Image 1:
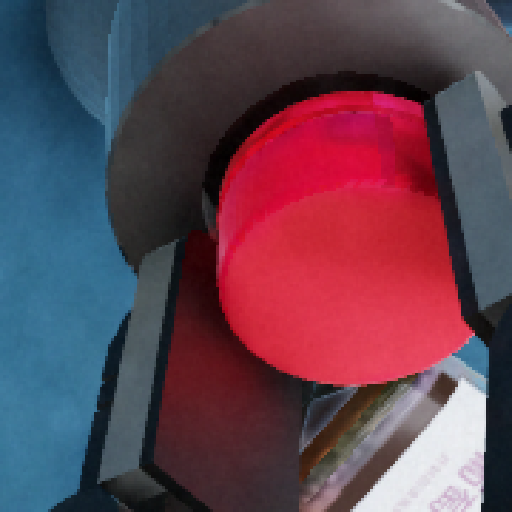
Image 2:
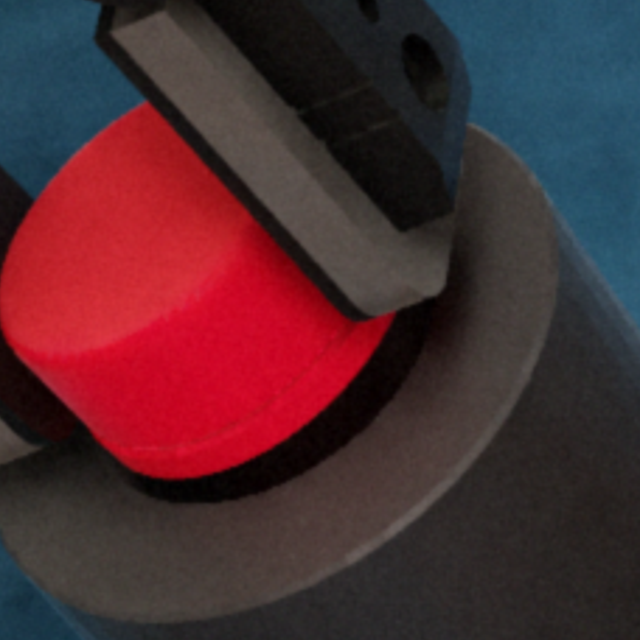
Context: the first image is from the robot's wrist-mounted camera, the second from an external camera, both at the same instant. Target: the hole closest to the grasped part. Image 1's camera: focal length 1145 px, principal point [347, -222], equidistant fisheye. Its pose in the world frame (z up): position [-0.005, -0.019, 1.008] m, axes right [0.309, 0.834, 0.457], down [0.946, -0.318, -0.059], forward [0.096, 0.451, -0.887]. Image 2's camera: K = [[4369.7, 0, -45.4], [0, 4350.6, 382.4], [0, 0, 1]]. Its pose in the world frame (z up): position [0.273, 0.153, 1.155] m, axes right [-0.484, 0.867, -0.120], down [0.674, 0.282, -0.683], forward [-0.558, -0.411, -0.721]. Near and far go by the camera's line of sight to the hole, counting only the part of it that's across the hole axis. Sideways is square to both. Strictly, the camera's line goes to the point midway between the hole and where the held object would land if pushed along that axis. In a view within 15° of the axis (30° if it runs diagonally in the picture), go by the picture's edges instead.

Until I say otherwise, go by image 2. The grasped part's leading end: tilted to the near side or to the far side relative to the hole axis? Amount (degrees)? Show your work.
If it were straight, the grasped part would be seen about 50° from end-on
It's seen about 56° from end-on
Its back end leans 56 - 50 = 6° to the far side, so its leading end points to the near side
So: 6 degrees to the near side
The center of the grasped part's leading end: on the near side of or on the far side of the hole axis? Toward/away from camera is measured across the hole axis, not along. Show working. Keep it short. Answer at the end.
Image 2: leading end at [254, 331], hole at [259, 351]
Image 1: leading end at [354, 202], hole at [337, 189]
Let g be the gap along the axis, d the offset away from image 2's camera, and s the offset to the right in image 2
s ≈ 0.7 mm
In image 2 it looks 1.6 mm out along the axis: 0.76 g + 0.65 d = 1.6
In image 1 it looks 2.1 mm out along the axis: 0.59 g - 0.48 d - 0.65 s = 2.1
Solving: g = 3.2 mm, d = -1.3 mm
So: near side
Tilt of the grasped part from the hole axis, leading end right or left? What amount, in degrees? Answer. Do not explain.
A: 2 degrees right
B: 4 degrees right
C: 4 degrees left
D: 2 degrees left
B
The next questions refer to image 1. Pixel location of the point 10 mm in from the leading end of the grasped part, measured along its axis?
[359, 256]
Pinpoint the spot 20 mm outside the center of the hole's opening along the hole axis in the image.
[370, 294]
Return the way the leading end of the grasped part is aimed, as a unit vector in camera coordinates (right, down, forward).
[-0.05, -0.27, 0.96]
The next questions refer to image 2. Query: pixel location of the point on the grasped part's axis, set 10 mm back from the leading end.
[184, 258]
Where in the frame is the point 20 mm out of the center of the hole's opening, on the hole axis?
[144, 204]
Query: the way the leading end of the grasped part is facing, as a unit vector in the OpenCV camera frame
[0.61, 0.60, 0.52]
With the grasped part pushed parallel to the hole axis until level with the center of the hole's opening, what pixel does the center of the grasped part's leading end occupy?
[272, 355]
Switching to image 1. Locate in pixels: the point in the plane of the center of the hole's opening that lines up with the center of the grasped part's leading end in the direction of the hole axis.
[349, 187]
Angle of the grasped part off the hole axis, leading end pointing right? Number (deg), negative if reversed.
+8
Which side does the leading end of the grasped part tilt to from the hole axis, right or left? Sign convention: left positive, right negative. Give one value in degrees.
-8
